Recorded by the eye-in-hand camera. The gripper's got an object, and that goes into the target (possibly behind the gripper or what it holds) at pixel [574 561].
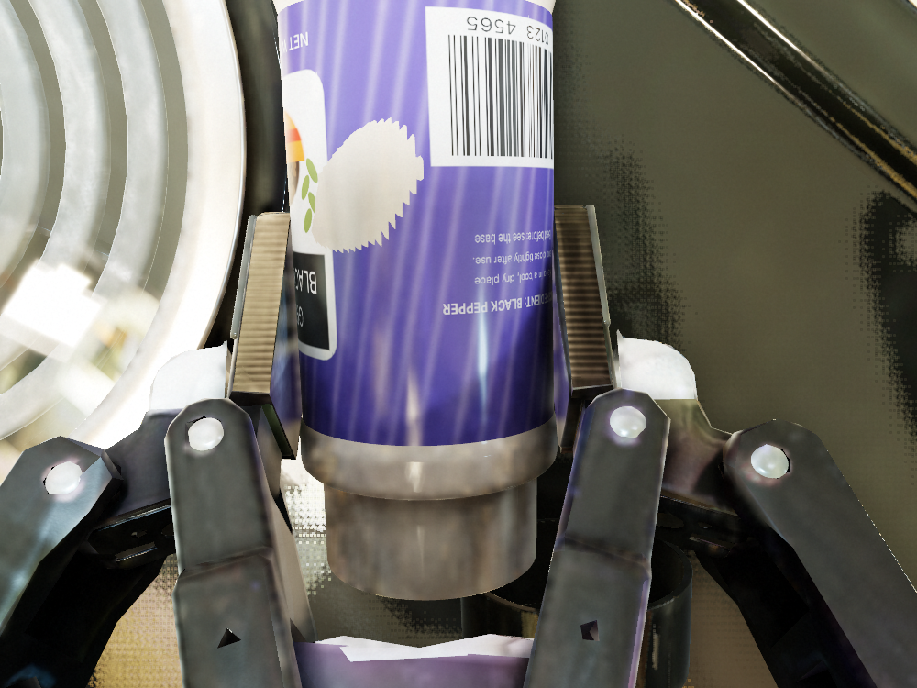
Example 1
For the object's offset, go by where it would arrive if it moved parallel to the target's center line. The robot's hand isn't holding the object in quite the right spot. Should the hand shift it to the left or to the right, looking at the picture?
It should shift it to the right.
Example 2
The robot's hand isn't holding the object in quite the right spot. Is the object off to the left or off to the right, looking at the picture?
It's off to the left.
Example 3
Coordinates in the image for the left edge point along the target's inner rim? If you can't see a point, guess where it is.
[466, 563]
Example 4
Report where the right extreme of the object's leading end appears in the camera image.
[536, 551]
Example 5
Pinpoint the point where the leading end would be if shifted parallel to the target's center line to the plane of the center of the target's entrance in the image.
[433, 580]
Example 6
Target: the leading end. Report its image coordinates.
[432, 552]
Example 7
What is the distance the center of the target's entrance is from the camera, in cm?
16.3 cm
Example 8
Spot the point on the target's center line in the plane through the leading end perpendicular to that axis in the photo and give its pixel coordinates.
[574, 535]
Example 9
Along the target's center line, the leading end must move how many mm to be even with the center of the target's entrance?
5.5 mm
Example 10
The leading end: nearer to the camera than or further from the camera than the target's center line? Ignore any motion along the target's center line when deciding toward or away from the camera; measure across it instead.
nearer
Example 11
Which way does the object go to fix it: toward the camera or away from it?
Away from the camera, 7.1 mm.
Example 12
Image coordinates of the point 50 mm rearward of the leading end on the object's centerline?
[424, 280]
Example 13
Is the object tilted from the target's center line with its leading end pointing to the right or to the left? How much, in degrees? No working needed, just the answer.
left, 1 degree
